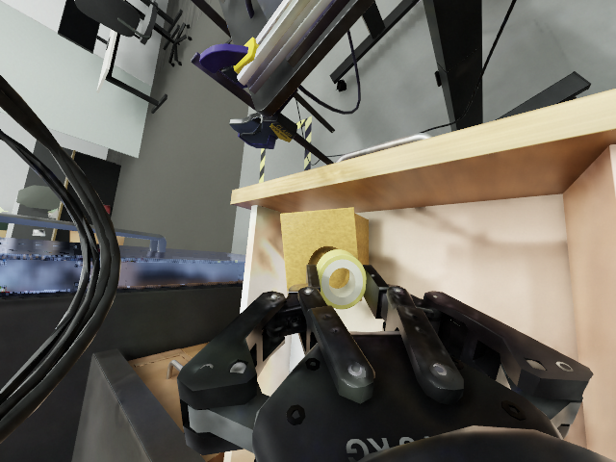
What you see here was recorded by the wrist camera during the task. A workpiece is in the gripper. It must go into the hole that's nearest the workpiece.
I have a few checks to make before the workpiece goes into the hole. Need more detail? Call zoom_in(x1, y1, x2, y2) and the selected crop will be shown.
zoom_in(290, 220, 390, 320)
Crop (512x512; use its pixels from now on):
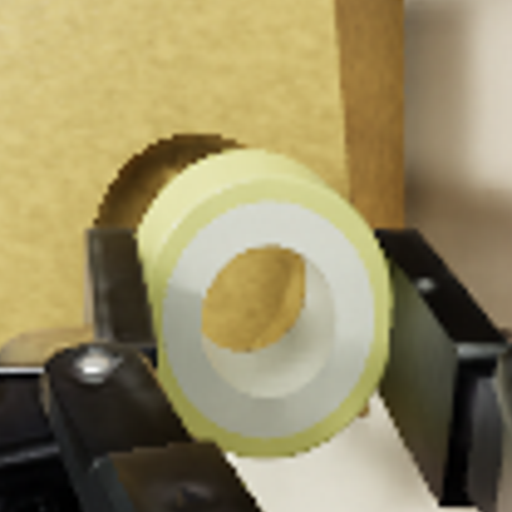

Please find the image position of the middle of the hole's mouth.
(199, 259)

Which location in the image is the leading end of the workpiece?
(245, 282)

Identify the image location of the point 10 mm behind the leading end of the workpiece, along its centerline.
(258, 307)

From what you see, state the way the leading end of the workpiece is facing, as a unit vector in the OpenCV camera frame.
[-0.06, -0.15, 0.99]

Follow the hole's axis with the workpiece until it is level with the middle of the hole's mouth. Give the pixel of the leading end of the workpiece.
(212, 249)

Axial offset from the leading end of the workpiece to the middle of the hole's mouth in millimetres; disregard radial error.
Hard to tell when looking along the axis: probably 12 to 33 mm. A look from the side would help.

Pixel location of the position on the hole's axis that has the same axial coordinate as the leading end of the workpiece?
(229, 293)

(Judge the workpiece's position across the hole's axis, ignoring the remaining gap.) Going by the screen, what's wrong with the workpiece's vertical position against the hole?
It's high

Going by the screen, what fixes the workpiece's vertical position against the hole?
Bring it lower

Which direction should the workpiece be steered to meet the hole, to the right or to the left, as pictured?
It should be steered to the left.

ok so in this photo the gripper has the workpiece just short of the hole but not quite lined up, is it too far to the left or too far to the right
too far to the right

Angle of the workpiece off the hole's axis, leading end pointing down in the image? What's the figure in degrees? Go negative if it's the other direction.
-8

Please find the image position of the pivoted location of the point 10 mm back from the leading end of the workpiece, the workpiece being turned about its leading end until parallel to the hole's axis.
(260, 297)
